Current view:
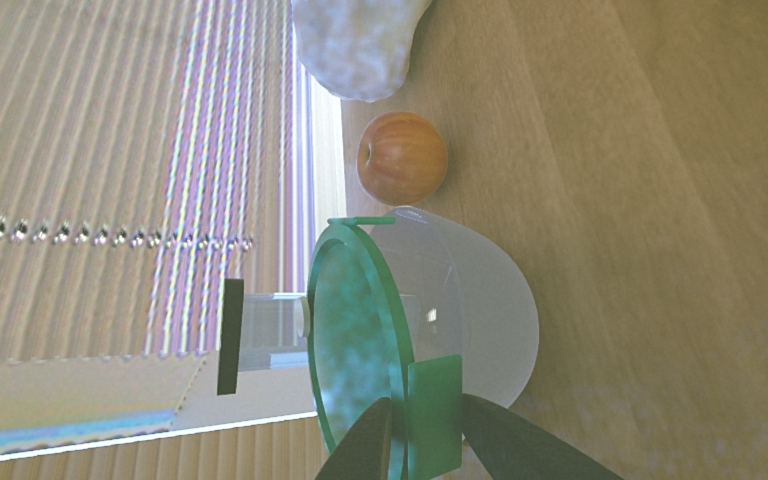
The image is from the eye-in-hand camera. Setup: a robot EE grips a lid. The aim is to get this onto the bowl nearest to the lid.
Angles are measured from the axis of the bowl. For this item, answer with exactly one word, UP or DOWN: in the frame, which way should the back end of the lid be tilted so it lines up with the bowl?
UP
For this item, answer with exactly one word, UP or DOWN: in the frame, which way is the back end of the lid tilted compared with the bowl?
DOWN
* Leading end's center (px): (378, 349)
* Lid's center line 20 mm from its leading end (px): (345, 355)
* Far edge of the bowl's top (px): (351, 328)
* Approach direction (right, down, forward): [0.91, 0.07, 0.42]
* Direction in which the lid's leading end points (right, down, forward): [0.90, -0.03, 0.44]
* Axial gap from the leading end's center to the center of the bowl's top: 9.2 mm
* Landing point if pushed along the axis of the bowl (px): (393, 348)
